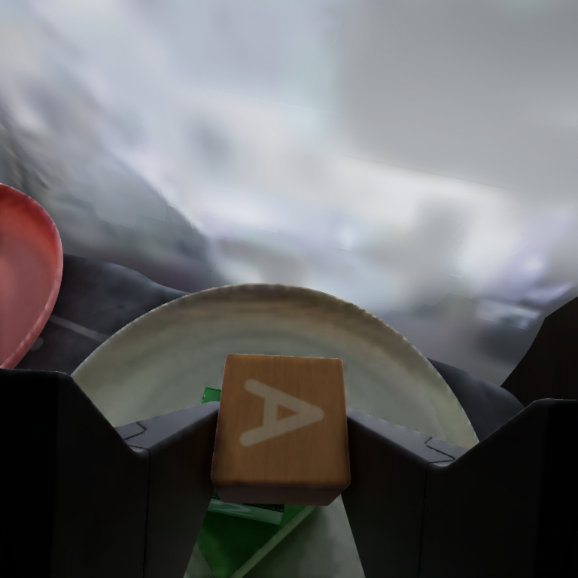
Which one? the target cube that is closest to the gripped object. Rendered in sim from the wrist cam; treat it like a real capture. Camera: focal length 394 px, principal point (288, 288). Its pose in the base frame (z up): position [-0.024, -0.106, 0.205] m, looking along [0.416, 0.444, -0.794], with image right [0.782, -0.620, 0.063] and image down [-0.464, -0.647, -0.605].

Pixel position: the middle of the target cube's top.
(241, 444)
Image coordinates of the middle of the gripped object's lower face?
(277, 447)
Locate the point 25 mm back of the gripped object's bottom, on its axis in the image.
(282, 418)
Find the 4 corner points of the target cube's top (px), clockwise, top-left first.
(205, 386), (300, 403), (283, 513), (172, 491)
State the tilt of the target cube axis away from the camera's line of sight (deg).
16°
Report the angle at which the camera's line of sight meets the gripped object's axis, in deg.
15°
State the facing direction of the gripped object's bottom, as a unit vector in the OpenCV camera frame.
[-0.07, 0.59, 0.81]
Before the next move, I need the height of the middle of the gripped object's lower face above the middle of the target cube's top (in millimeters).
5 mm
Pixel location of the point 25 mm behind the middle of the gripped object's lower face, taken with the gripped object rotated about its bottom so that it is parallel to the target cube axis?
(281, 416)
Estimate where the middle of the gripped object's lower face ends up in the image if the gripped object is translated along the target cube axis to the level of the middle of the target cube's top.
(276, 452)
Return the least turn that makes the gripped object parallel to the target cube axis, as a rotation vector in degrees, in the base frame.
[-1, 1, 0]
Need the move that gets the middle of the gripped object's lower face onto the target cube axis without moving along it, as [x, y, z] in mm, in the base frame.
[-7.1, 8.3, 0.0]
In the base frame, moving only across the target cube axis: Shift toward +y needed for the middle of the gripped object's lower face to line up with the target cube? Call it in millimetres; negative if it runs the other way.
8
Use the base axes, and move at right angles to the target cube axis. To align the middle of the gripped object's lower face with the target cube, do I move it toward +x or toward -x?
-x
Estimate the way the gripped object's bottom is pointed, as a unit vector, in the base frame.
[0.01, 0.02, -1.00]
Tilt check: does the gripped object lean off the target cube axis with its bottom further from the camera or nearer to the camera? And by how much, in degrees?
Further, 1°
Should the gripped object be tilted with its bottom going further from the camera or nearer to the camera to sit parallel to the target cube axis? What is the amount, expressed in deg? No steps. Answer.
Nearer, 1°
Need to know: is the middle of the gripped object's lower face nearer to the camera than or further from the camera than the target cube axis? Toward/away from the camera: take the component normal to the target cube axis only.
Nearer
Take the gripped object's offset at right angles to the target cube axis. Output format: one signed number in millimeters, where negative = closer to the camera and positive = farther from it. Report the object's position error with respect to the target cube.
-2
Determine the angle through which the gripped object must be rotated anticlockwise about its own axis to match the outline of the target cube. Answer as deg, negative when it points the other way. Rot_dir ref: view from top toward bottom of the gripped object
-8
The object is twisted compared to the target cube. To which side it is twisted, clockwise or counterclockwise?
Counterclockwise
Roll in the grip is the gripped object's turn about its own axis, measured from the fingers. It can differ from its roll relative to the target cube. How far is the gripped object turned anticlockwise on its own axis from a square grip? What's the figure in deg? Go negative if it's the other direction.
1
